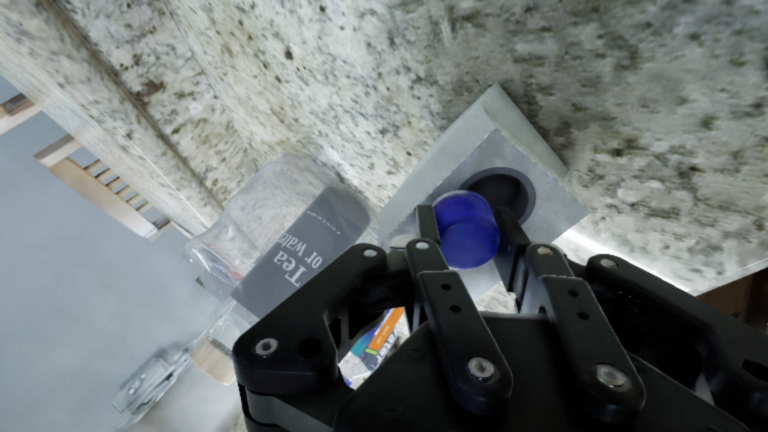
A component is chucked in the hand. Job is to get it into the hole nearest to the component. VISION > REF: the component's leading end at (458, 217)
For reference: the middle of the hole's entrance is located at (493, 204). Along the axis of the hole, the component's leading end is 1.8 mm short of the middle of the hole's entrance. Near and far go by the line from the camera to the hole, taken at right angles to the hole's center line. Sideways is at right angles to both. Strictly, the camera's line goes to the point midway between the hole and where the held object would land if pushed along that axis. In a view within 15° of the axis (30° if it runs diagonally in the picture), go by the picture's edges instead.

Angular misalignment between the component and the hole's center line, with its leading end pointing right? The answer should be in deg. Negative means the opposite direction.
0
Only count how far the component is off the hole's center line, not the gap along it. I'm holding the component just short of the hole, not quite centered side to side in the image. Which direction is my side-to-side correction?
Rightward.
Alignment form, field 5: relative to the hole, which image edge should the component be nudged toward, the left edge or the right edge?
Right edge
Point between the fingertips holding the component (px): (459, 225)
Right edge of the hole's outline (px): (528, 192)
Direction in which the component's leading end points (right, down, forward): [0.05, -0.52, 0.85]
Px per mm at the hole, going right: 2.2
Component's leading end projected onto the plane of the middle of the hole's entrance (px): (458, 215)
